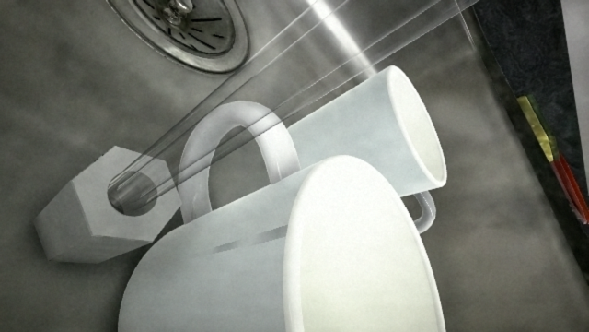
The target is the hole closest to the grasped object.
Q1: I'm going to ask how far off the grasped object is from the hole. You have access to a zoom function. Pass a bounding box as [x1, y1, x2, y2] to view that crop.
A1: [50, 120, 220, 290]
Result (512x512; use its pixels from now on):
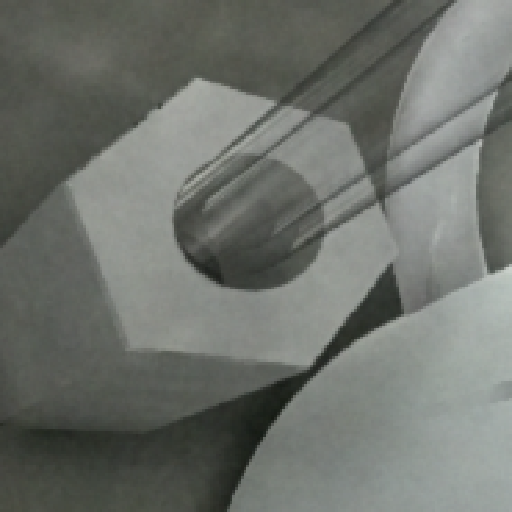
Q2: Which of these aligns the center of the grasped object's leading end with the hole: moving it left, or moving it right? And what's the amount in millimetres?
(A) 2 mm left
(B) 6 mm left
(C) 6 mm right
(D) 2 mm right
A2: D
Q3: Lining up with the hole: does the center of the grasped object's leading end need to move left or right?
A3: Right
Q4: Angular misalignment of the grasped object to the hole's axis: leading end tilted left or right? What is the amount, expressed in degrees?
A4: Right, 1 deg
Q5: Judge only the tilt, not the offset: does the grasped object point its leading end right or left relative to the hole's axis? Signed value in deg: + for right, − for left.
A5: 1
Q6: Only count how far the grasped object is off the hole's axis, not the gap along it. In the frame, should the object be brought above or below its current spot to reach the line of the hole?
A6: Above
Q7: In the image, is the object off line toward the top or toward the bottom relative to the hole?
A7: Toward the bottom
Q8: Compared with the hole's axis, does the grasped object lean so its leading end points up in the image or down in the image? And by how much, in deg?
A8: Down, 1 deg
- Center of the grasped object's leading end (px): [239, 218]
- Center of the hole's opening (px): [253, 220]
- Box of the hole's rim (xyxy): [173, 154, 324, 290]
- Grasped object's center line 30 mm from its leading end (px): [412, 91]
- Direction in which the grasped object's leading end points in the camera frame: [-0.73, 0.34, 0.59]
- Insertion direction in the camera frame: [-0.74, 0.33, 0.59]
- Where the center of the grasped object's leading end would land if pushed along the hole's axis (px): [231, 224]
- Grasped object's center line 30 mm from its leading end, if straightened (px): [416, 96]
